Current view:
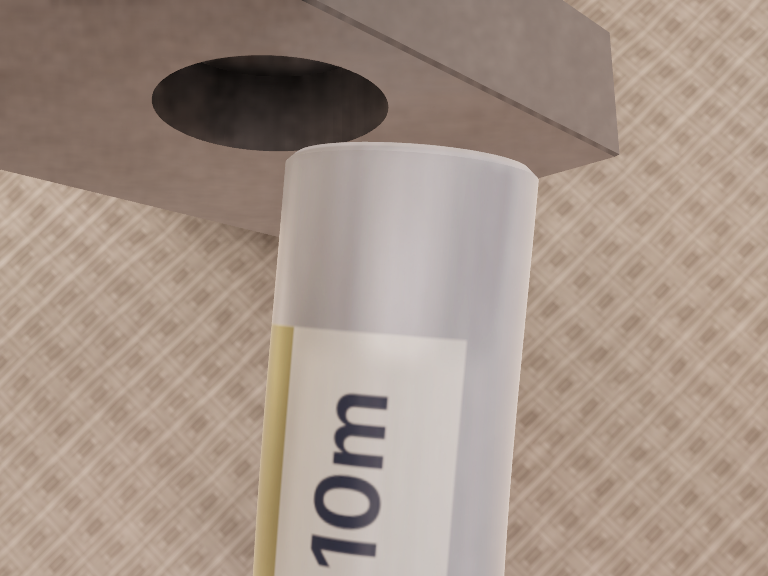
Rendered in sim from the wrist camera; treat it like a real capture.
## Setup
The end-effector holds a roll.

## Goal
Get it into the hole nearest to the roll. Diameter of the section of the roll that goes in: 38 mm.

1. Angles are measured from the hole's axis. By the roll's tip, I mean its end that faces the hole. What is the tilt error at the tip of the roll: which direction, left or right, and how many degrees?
Right, 5°
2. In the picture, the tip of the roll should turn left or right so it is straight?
left
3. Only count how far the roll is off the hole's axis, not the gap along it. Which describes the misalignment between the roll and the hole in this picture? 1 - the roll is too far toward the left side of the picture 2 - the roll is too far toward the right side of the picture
2
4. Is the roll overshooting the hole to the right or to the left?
right
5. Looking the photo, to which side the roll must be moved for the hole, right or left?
Left
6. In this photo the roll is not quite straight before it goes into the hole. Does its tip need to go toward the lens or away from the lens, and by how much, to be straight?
Away from the lens, 11°
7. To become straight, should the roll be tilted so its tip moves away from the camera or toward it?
It should be tilted so its tip moves away from the camera.
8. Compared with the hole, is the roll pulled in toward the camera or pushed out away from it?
Pulled in
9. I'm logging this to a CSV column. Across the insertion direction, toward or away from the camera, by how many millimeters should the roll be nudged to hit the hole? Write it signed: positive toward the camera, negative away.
-14.2
